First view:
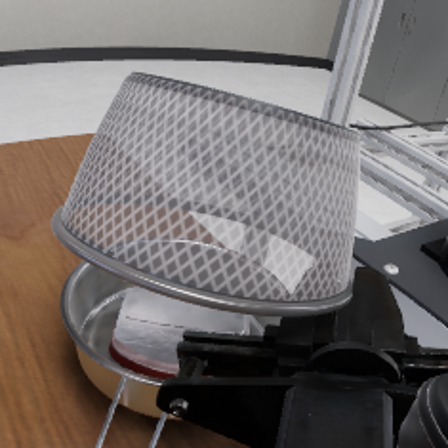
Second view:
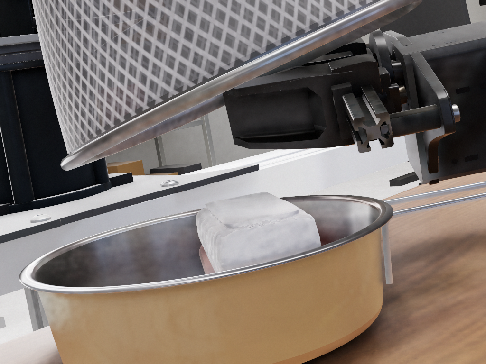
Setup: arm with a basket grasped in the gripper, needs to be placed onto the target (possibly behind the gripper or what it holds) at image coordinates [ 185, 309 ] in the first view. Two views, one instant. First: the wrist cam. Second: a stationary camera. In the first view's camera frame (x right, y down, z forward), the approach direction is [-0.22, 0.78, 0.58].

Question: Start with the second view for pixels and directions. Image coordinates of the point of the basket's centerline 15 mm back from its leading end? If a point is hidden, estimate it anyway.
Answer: [220, 45]

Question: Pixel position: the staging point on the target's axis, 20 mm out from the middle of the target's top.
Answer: [237, 137]

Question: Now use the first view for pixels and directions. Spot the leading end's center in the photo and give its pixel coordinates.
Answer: [205, 249]

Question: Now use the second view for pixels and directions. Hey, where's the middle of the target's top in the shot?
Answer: [249, 205]

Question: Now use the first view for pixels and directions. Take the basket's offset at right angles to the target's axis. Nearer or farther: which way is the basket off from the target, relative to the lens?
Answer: Nearer

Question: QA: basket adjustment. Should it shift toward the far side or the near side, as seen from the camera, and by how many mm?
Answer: Far side, 4 mm

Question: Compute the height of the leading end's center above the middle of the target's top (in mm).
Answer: 32 mm

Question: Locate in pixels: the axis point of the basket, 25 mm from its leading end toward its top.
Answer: [222, 183]

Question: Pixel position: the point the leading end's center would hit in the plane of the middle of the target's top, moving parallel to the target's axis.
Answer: [194, 318]

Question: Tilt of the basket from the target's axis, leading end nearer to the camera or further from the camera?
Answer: Nearer

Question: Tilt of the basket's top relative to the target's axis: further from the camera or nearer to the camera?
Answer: Further

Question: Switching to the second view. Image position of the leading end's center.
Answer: [243, 92]

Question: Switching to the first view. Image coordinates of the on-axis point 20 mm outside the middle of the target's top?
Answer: [191, 268]

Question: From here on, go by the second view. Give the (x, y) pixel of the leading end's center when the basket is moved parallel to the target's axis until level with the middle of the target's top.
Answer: [261, 201]
